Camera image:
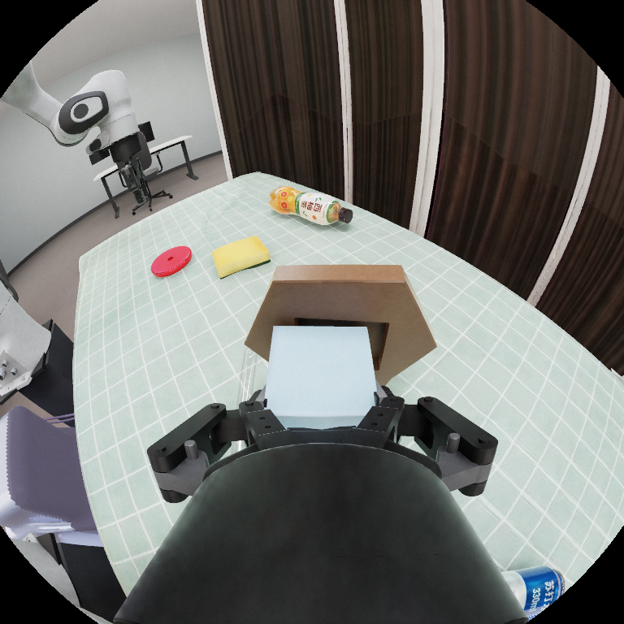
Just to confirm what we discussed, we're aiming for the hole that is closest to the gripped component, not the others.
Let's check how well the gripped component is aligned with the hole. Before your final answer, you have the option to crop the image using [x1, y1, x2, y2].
[240, 270, 470, 500]
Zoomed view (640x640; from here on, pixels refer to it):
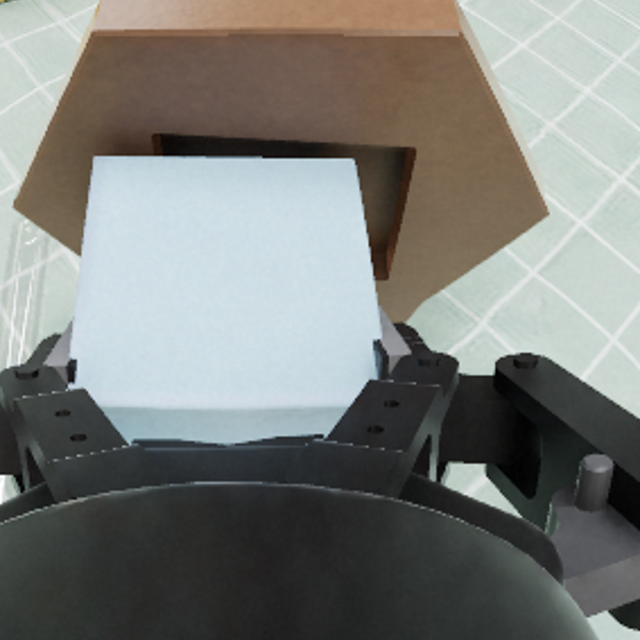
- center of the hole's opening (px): (279, 217)
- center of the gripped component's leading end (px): (223, 233)
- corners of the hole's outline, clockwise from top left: (137, 134), (420, 136), (387, 280), (172, 277)
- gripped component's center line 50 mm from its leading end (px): (224, 392)
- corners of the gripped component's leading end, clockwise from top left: (80, 154), (356, 144), (335, 292), (122, 298)
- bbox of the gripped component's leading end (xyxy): [80, 144, 356, 298]
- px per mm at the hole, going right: 3.5
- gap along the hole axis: 4.1 mm
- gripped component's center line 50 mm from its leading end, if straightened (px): (209, 395)
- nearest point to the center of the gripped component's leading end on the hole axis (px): (278, 229)
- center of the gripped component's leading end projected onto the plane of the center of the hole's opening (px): (224, 221)

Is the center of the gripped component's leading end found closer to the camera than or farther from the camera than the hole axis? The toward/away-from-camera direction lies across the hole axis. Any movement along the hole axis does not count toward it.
farther

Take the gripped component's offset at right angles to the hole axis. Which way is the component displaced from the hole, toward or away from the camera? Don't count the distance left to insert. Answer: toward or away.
away

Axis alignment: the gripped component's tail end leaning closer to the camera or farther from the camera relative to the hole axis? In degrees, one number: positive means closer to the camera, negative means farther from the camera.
+2.7

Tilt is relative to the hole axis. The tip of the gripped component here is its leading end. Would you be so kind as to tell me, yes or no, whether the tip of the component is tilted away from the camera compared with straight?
Yes

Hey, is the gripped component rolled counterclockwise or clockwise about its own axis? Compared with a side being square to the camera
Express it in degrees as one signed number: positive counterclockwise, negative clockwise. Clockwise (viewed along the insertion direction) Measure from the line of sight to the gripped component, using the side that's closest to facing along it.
+2.2

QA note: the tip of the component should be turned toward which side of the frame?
Right

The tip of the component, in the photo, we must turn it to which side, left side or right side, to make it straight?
right
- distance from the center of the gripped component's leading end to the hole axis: 16.2 mm
